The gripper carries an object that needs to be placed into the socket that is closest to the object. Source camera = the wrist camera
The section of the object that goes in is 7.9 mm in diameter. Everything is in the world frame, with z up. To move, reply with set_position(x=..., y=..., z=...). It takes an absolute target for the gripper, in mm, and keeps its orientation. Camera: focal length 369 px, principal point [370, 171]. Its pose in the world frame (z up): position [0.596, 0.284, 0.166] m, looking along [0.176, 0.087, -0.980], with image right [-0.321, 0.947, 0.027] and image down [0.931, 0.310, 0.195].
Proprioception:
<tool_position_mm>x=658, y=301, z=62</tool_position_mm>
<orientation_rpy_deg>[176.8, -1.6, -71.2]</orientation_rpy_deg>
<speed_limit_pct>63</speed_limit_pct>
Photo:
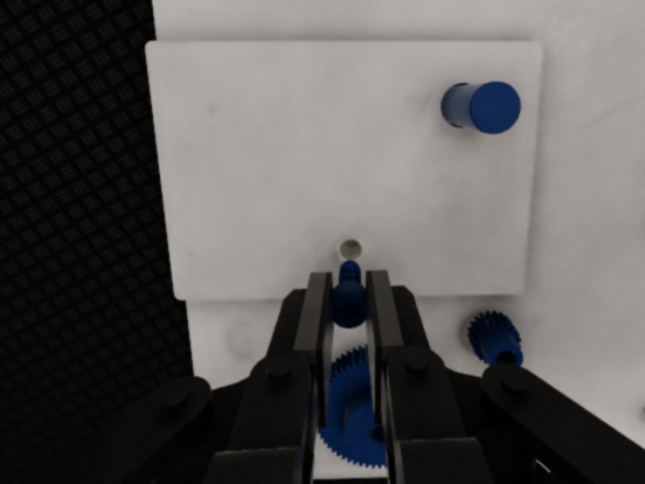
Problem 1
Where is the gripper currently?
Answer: x=658, y=301, z=62
